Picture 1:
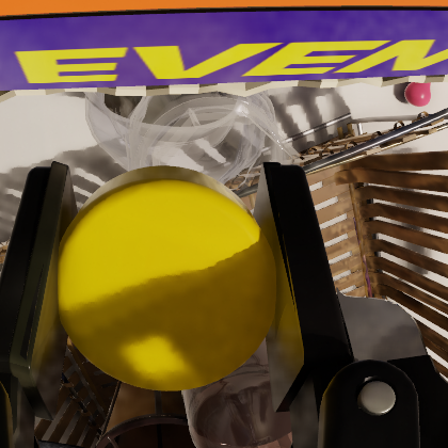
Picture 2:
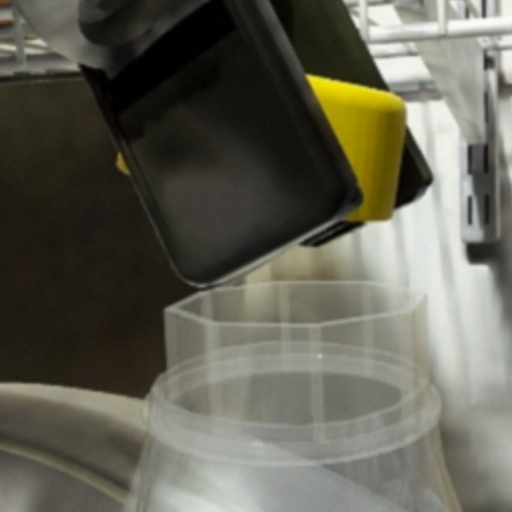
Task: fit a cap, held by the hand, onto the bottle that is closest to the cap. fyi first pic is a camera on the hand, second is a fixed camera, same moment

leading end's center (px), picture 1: (166, 264)
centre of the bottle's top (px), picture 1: (228, 190)
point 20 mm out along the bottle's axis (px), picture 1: (249, 233)
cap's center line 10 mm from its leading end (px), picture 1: (166, 281)
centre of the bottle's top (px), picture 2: (297, 300)
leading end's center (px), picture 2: (254, 193)
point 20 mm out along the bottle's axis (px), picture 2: (289, 126)
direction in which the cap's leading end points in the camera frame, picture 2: [-0.17, 0.98, 0.14]
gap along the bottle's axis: 11.4 mm
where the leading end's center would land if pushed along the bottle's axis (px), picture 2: (259, 280)
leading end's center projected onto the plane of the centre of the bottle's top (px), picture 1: (162, 237)

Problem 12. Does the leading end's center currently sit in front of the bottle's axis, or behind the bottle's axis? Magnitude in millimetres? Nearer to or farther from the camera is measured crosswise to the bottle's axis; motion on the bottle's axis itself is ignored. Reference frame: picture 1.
5.9 mm behind

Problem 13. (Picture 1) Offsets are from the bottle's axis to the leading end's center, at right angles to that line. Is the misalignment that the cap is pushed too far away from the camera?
Yes

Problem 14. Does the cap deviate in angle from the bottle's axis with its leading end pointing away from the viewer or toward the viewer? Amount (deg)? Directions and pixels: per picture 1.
13 degrees away
